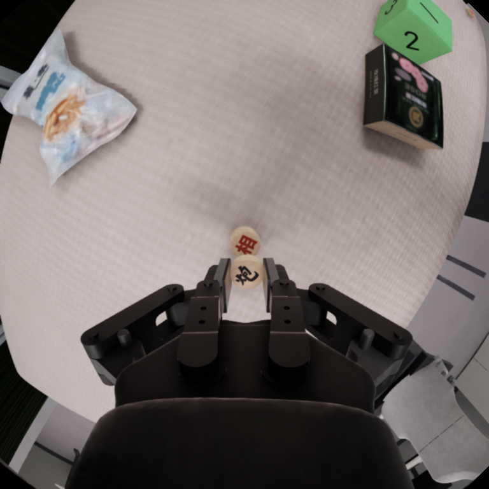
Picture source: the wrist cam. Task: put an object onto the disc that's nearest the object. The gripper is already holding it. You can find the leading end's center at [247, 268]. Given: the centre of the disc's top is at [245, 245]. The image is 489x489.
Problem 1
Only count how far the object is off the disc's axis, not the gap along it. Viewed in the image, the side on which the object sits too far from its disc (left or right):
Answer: Left
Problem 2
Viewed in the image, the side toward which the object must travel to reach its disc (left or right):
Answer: Right
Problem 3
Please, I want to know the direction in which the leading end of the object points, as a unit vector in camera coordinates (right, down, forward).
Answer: [0.02, -0.30, 0.95]
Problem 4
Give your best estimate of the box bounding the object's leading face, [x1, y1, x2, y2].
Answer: [231, 253, 263, 283]
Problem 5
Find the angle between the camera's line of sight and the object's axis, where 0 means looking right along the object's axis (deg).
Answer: 23 deg
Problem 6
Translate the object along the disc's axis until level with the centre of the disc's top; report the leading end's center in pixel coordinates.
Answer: [245, 261]
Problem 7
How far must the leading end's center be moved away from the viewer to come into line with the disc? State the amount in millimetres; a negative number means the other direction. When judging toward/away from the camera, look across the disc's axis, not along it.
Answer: -12.7
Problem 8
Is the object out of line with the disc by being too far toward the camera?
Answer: No
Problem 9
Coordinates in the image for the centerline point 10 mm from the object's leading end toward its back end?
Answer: [247, 274]
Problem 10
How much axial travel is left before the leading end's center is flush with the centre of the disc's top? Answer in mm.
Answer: Hard to tell at this size: about 0 to 18 mm. A closer look would settle it.
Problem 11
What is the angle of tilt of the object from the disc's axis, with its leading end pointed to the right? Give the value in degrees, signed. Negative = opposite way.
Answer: 6
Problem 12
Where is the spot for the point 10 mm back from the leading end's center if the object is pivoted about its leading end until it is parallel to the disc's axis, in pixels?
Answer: [248, 274]
